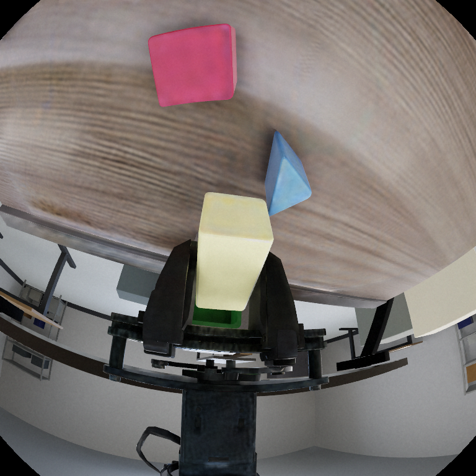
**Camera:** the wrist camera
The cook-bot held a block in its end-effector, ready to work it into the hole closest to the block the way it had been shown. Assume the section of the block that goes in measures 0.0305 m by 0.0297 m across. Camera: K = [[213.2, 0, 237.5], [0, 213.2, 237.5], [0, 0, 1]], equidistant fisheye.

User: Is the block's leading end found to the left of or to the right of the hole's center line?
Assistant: Right
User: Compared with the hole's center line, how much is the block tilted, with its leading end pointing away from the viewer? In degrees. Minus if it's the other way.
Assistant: -8.8
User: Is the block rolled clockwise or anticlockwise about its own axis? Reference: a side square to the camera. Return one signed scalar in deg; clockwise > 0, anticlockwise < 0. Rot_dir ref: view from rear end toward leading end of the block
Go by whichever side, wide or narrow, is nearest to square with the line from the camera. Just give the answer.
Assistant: -8.9
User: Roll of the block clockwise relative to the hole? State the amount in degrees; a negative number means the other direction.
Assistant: -1.4
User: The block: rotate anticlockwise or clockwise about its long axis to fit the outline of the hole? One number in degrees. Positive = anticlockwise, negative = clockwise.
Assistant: -1.4
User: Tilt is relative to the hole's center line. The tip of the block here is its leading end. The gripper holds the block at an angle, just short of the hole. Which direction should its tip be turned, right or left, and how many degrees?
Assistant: Left, 2.4 degrees
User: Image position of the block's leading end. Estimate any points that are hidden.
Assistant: (220, 289)
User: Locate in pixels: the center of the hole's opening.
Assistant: (214, 299)
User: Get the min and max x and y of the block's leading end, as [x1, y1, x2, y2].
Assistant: [195, 267, 245, 311]
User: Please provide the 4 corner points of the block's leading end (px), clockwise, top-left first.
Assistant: (199, 267), (243, 271), (245, 311), (195, 308)
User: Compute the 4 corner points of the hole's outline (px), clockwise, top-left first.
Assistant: (194, 275), (238, 280), (237, 324), (188, 319)
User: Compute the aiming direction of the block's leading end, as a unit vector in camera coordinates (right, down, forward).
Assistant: [-0.17, 0.71, 0.69]
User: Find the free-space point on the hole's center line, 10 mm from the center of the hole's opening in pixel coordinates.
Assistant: (215, 294)
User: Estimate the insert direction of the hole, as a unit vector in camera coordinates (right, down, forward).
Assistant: [-0.18, 0.59, 0.79]
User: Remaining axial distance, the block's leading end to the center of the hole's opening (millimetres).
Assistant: 21.6 mm
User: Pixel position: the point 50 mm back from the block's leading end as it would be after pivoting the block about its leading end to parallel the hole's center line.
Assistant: (234, 244)
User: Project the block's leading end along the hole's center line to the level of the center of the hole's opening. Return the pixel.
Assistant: (217, 300)
